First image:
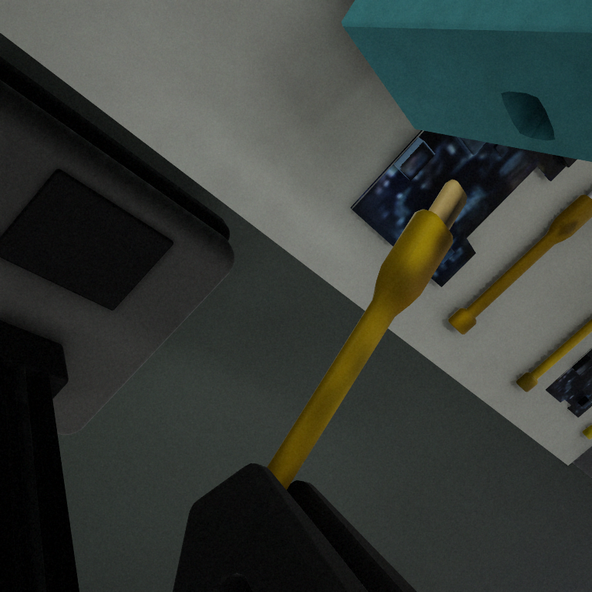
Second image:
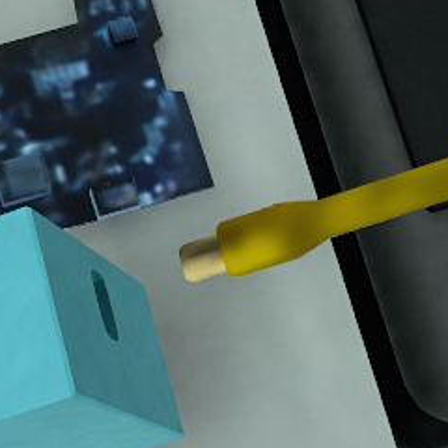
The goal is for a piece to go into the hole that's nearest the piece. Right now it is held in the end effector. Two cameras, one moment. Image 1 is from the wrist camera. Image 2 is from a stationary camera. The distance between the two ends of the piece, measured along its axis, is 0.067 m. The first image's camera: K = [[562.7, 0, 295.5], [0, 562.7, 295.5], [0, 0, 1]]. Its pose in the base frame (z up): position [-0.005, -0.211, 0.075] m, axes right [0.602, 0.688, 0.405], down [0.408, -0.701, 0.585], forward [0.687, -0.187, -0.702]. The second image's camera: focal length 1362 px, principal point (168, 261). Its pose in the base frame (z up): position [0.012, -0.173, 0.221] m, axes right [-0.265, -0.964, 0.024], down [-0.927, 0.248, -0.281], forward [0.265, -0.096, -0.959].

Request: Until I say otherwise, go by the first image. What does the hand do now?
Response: Move the piece 4 mm to the right and 8 mm nearer to the camera. Then slide it straight in.
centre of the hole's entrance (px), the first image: (528, 116)
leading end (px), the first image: (459, 188)
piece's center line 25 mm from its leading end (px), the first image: (380, 313)
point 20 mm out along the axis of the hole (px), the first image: (462, 226)
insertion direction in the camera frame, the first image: [0.53, -0.85, 0.04]
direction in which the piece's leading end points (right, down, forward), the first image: [0.54, -0.84, 0.06]
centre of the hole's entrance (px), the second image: (104, 304)
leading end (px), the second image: (182, 265)
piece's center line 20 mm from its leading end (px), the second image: (300, 227)
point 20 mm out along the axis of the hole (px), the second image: (222, 263)
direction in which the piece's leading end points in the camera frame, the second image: [-0.93, 0.30, 0.22]
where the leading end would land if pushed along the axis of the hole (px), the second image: (113, 289)
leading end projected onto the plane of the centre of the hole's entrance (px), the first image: (496, 126)
